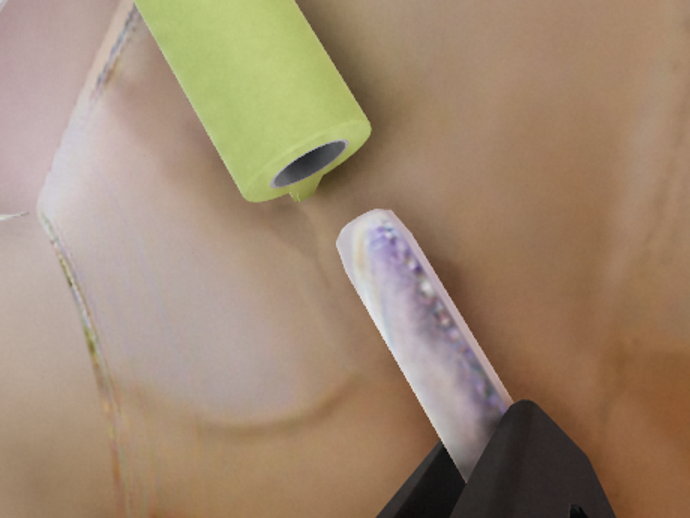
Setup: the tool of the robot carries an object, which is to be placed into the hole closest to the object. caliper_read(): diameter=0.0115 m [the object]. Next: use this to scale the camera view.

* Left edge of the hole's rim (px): (274, 185)
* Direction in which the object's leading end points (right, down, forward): [-0.51, -0.83, 0.24]
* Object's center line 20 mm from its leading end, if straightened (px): (427, 334)
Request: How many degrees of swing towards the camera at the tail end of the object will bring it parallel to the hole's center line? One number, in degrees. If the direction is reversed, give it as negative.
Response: -4
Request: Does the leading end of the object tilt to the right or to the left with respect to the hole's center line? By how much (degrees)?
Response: 0°
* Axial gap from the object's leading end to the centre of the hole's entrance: 13 mm
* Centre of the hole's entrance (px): (310, 164)
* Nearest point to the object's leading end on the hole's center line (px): (349, 230)
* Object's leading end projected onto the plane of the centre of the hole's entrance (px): (320, 153)
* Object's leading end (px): (360, 220)
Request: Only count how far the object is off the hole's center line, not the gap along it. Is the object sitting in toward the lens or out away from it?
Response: in
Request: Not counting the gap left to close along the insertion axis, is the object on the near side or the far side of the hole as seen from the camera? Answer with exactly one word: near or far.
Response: near
